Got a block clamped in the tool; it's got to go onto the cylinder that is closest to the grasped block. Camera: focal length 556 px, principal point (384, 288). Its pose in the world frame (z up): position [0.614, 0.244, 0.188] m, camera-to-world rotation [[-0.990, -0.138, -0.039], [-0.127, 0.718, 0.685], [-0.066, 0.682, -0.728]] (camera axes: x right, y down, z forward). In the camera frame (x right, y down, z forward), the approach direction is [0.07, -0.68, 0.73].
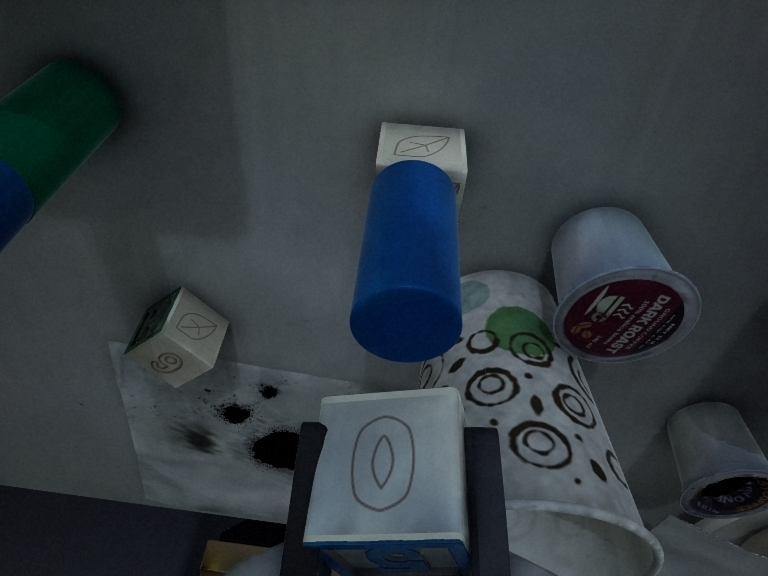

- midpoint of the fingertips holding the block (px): (399, 439)
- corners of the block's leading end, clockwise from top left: (319, 396), (457, 386), (474, 444), (358, 450)
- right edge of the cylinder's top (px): (462, 330)
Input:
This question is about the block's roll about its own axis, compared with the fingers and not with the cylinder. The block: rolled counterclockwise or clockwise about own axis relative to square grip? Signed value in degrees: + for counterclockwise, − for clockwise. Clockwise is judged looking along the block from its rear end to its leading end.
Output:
12
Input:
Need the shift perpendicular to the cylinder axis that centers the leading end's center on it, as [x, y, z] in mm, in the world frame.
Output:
[0.6, -2.9, 0.0]
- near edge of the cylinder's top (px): (407, 285)
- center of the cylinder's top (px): (405, 327)
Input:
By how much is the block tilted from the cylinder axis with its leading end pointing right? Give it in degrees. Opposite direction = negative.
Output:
-1
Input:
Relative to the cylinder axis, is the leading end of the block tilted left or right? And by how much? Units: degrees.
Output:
left, 1 degree
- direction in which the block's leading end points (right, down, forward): [0.05, -0.78, 0.62]
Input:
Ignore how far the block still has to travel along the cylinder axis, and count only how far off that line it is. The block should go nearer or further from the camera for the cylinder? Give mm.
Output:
Nearer, 3 mm.
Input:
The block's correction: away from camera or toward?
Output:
Toward the camera.
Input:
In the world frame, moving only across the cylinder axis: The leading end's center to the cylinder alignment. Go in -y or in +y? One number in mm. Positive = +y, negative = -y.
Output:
-3
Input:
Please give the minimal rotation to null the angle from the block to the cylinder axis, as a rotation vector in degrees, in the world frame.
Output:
[8, 2, 0]
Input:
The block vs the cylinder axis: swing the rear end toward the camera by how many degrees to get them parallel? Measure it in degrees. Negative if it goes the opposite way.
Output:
9
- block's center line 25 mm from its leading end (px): (398, 539)
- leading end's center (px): (402, 422)
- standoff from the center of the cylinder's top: 26 mm
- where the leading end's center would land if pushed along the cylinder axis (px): (406, 335)
